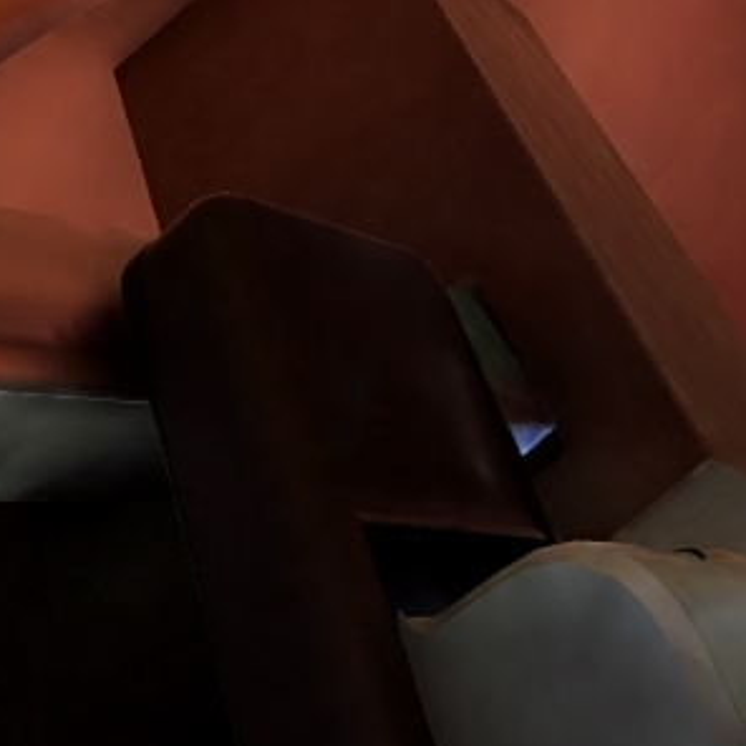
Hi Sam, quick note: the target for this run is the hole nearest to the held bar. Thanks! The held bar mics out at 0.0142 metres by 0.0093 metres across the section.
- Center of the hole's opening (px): [451, 407]
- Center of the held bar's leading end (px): [478, 392]
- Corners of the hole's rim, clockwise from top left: [351, 368], [471, 267], [566, 451], [428, 563]
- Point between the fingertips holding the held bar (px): [195, 345]
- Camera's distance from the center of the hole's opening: 11.4 cm
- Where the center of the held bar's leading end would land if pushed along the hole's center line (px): [501, 402]

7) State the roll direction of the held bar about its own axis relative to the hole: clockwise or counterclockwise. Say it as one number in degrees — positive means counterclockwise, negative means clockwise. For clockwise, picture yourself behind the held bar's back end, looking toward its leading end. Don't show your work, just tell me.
4

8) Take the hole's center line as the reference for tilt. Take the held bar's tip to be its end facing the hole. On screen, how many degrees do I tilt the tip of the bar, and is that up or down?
10°, down

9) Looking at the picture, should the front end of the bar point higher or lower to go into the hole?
lower

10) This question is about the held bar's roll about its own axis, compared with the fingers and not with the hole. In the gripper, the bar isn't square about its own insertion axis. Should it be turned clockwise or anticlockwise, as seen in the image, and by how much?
clockwise, 6°

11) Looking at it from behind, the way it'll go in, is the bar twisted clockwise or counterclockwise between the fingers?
counterclockwise

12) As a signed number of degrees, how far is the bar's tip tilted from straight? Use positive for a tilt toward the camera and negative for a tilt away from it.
-3°

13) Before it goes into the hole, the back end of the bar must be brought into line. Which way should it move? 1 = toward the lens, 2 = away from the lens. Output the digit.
2

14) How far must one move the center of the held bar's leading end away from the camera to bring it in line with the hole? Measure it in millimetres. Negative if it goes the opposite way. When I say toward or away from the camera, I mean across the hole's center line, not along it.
4.6

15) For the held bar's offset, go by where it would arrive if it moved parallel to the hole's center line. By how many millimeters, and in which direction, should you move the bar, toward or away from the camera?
4.6 mm away from the camera
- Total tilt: 10°
